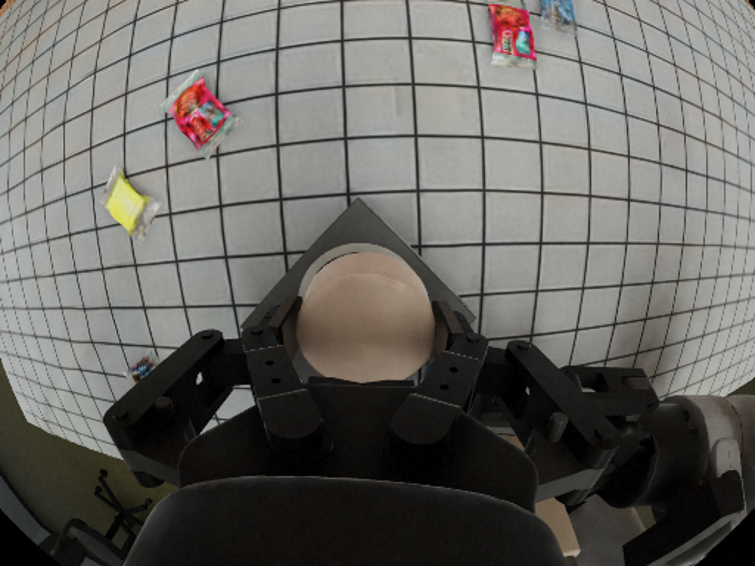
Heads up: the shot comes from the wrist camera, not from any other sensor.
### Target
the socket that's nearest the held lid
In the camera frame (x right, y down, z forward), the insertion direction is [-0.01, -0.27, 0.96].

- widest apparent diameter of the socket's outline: 108 px
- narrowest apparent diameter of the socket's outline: 101 px
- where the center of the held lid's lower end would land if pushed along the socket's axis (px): (367, 292)
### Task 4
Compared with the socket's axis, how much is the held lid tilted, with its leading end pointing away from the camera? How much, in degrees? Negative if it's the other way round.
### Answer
-11
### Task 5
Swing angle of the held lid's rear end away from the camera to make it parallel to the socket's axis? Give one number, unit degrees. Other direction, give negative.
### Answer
-11
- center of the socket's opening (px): (360, 305)
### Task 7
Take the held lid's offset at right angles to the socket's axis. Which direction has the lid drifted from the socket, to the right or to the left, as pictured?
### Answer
It has drifted to the right.
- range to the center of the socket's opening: 19.7 cm
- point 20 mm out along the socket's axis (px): (358, 317)
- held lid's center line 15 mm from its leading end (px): (366, 326)
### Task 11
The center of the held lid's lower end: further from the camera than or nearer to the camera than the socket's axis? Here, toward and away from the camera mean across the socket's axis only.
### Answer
nearer
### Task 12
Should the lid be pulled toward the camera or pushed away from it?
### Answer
pushed
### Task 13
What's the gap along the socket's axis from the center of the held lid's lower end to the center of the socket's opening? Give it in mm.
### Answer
Hard to tell from this far: probably 14 to 35 mm. A closer look would help.
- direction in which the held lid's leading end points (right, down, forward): [0.00, -0.45, 0.89]
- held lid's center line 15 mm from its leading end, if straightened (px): (366, 321)
